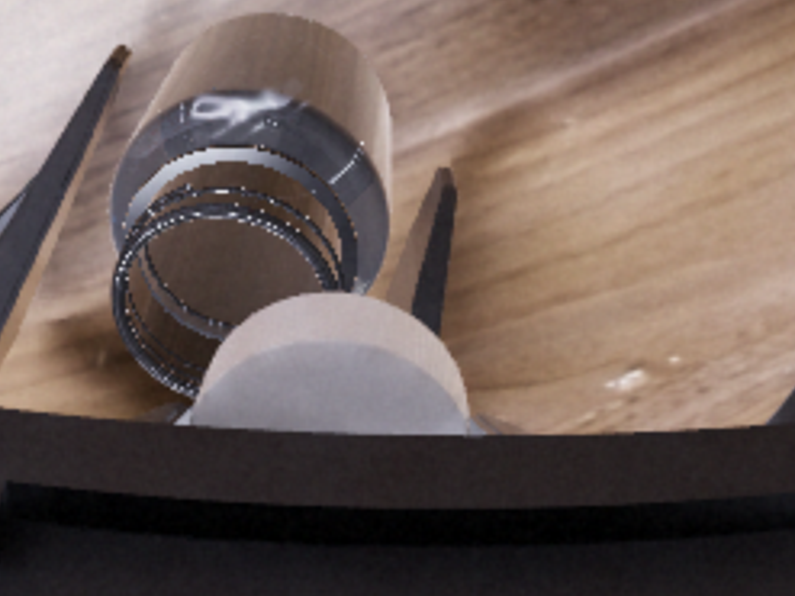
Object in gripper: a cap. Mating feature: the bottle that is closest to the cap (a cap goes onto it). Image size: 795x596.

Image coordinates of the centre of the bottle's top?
(223, 311)
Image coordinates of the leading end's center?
(333, 415)
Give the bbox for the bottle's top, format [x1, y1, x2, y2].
[108, 207, 341, 406]
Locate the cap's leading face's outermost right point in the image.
(465, 434)
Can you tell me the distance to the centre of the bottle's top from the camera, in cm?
17.3 cm
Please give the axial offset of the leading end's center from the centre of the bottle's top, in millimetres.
6.8 mm
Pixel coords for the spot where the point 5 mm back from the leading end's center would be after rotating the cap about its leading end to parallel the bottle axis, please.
(332, 435)
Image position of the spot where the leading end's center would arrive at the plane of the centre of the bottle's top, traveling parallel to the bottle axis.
(335, 389)
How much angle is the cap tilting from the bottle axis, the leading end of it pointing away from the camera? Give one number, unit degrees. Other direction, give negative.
10.8
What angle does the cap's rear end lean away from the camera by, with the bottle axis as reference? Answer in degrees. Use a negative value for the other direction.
-10.8
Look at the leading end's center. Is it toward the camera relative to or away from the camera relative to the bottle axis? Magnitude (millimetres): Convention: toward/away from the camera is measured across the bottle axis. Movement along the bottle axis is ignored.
Away, 10.0 mm
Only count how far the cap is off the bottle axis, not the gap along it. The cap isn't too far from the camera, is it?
Yes, it is.
